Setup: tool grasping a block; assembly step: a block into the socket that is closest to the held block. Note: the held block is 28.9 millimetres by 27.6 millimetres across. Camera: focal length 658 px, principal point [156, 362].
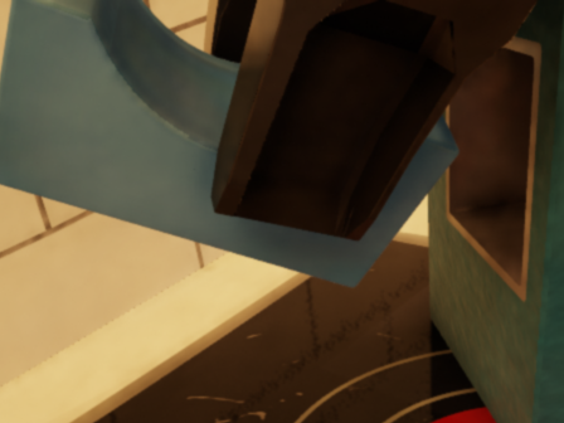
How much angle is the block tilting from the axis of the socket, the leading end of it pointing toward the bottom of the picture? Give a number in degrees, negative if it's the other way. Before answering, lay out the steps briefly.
Leading end at [386, 173]
50 mm back along its center line: [94, 74]
If it were straight, that would be at [97, 232]
The difference has a component of 144.8 px toward the top of the picture
At about 6.35 px/mm, that's 144.8 / 6.35 = 22.8 mm
Its tail end leans asin(22.8 / 50) = 27° that way, so its leading end points toward the bottom of the picture
Answer: 27

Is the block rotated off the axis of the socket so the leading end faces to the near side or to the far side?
far side

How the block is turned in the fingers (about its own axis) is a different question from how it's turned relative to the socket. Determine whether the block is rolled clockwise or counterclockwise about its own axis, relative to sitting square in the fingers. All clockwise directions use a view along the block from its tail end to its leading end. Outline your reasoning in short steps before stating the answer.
Across its leading end, its midline runs from [342, 235] to [438, 98]
Square in the fingers, that would run from [346, 244] to [432, 91]
So it's rolled about 12° clockwise
Answer: clockwise

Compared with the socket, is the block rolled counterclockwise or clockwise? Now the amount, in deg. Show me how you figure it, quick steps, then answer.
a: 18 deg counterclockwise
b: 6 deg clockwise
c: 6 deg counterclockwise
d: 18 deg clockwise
Across its leading end, its midline runs from [342, 235] to [438, 98]
Matched to the socket, that would run from [348, 248] to [428, 89]
So it's rolled about 18° clockwise
Answer: d

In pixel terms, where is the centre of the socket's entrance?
[482, 151]

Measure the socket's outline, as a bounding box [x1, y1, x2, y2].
[448, 30, 534, 288]

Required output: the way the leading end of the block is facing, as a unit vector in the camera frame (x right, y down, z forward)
[0.95, 0.24, 0.21]

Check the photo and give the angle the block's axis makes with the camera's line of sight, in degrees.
64 deg

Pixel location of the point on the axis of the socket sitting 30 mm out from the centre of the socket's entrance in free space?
[296, 189]

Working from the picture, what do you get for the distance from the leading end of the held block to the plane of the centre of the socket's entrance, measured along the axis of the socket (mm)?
15.3 mm

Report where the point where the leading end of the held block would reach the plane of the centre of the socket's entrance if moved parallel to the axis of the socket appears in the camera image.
[483, 153]

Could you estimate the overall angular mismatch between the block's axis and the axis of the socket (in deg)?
32 deg
